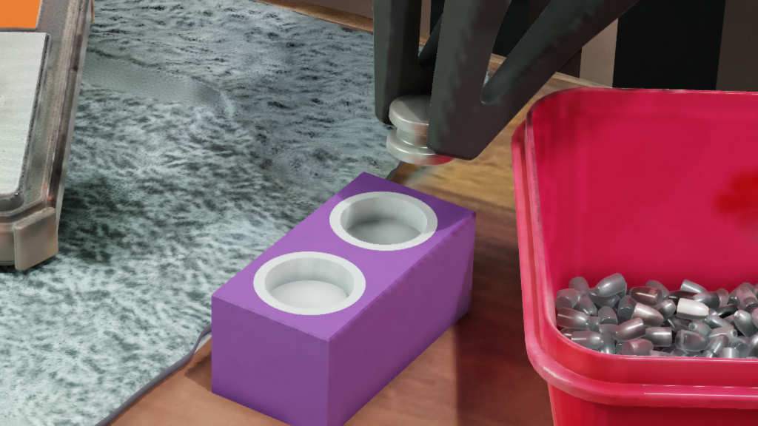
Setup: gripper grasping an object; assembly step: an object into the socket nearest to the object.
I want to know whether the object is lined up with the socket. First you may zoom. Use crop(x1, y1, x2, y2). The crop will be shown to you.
crop(310, 50, 550, 290)
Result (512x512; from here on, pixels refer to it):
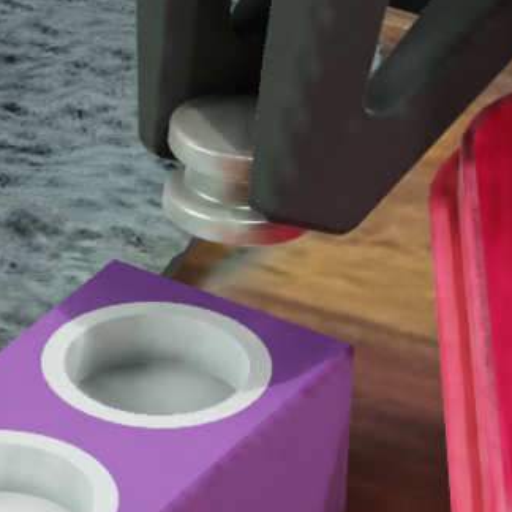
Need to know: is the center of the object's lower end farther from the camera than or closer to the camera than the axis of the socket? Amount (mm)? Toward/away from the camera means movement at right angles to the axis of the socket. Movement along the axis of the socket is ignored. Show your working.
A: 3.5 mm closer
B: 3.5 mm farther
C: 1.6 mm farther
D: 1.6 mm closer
Leading end at [239, 213], socket at [156, 363]
Gap along the axis ≈ 22.3 mm
Pushed straight in, it lands at [231, 384]
Its miss has a component of 17.3 px closer to the camera
Scale that way ≈ 4.9 px/mm
Offset = 17.3 / 4.9 = 3.5 mm
So: A
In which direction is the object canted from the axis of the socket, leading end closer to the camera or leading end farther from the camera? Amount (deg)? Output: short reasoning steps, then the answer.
If it were straight, the object would be seen about 59° from end-on
It's seen about 64° from end-on
Its upper end leans 64 - 59 = 5° farther from the camera, so its leading end points closer to the camera
So: 5° closer
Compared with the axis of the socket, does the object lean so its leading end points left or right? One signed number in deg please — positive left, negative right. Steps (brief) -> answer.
Leading end at [239, 213]
10 mm back along its center line: [247, 130]
If it were straight, that would be at [243, 134]
The difference has a component of 4.2 px right
At about 9.24 px/mm, that's 4.2 / 9.24 = 0.5 mm
Its upper end leans asin(0.5 / 10) = 3° that way, so its leading end points left
So: 3
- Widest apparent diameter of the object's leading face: 155 px
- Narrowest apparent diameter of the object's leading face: 68 px
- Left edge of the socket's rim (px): [63, 360]
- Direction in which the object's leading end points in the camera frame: [-0.08, 0.89, 0.46]
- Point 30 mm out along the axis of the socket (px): [165, 133]
